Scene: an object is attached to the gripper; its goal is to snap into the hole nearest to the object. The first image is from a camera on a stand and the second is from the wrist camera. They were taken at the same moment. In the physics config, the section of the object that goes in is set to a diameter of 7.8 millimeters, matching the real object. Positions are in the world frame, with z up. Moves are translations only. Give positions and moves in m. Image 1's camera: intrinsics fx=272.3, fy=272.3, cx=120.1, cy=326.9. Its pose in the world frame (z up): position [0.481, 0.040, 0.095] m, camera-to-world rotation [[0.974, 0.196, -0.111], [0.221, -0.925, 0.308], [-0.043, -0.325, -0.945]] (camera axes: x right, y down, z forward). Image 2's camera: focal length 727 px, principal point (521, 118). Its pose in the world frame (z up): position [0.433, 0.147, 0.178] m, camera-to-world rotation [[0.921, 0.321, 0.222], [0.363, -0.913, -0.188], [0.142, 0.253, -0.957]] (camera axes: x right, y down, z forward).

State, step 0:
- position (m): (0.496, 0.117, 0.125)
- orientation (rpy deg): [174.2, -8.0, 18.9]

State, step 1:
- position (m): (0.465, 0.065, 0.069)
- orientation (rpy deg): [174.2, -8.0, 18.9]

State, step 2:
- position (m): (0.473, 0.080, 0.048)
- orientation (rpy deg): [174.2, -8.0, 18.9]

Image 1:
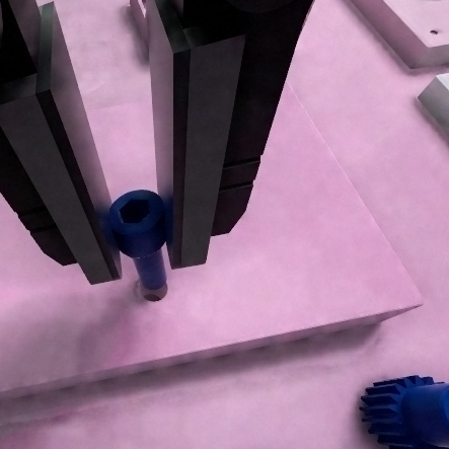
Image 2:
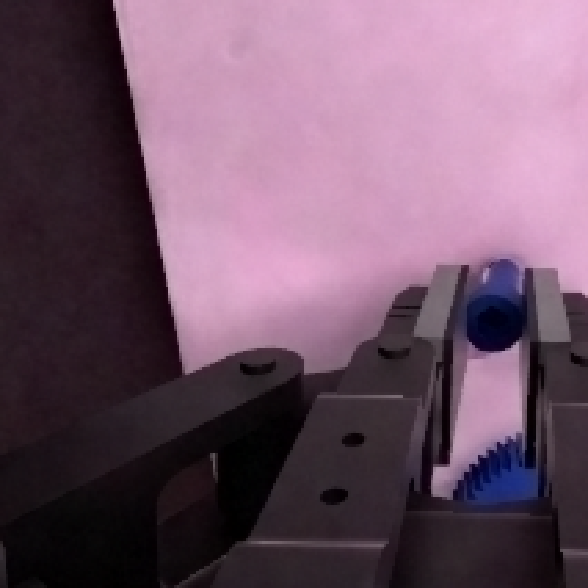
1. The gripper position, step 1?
(0.465, 0.065, 0.069)
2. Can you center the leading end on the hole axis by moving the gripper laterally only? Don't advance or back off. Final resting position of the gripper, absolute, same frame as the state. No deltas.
(0.473, 0.078, 0.048)
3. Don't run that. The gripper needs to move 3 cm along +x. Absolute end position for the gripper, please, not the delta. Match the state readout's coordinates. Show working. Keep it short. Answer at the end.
Now at (0.473, 0.080, 0.048)
Move by (0.030, 0.000, 0.000)
x: 0.473 + 0.030 = 0.503
y: 0.080 + 0.000 = 0.080
z: 0.048 + 0.000 = 0.048
Answer: (0.503, 0.080, 0.048)
